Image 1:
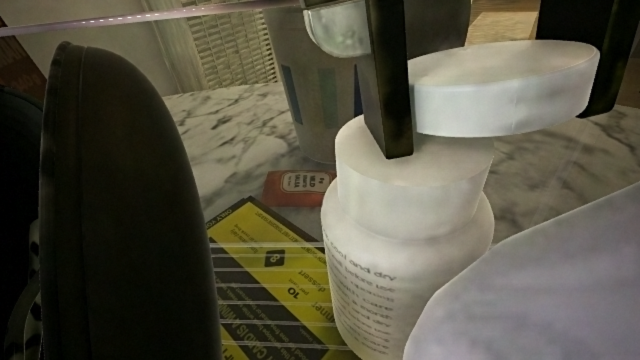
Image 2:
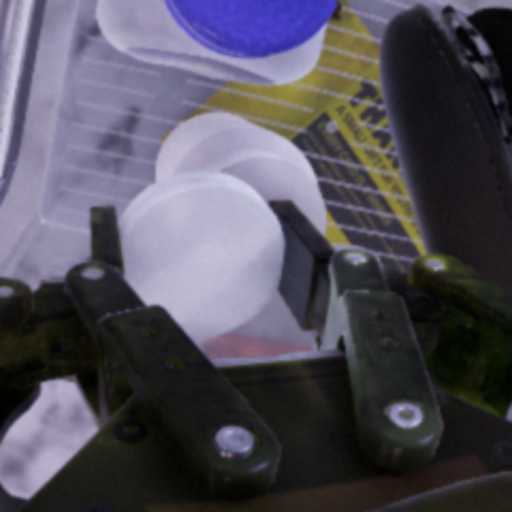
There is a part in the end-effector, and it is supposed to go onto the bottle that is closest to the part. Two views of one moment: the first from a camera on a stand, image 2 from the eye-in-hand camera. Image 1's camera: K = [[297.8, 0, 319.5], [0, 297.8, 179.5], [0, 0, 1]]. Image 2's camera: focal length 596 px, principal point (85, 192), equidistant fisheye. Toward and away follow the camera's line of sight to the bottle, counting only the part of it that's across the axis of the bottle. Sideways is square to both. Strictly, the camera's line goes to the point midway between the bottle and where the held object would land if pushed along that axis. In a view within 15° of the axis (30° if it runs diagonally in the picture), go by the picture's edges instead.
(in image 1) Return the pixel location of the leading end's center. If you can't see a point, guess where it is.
(475, 103)
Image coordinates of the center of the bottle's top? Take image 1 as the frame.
(409, 138)
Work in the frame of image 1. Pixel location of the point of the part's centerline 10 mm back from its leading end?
(477, 65)
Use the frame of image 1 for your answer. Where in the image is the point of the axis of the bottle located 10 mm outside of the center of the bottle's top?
(413, 103)
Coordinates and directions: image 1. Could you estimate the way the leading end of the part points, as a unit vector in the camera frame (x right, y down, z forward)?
[0.20, 0.86, 0.48]
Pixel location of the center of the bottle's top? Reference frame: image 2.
(260, 226)
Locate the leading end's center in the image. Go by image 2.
(195, 248)
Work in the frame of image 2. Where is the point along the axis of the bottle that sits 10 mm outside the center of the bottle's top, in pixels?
(268, 236)
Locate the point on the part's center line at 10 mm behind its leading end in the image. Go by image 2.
(201, 265)
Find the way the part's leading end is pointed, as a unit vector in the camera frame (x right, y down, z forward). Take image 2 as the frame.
[-0.02, -0.36, 0.93]
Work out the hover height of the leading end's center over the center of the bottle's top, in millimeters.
5.1
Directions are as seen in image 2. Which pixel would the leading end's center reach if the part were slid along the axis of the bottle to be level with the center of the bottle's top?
(193, 243)
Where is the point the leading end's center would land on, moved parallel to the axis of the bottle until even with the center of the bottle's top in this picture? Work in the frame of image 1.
(471, 120)
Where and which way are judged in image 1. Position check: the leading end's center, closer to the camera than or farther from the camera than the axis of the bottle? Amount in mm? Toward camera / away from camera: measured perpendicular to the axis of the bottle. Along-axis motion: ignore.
13.7 mm farther
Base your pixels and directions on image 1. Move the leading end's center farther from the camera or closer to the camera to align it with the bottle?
Closer
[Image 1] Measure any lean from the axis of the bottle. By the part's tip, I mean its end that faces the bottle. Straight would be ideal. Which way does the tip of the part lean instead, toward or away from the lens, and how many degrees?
Toward the lens, 6°
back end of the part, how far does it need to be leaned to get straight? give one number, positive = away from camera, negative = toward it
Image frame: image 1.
-6°
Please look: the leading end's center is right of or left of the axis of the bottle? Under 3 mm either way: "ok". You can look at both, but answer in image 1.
Right
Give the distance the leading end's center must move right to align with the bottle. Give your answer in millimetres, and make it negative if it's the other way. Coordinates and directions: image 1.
-15.0
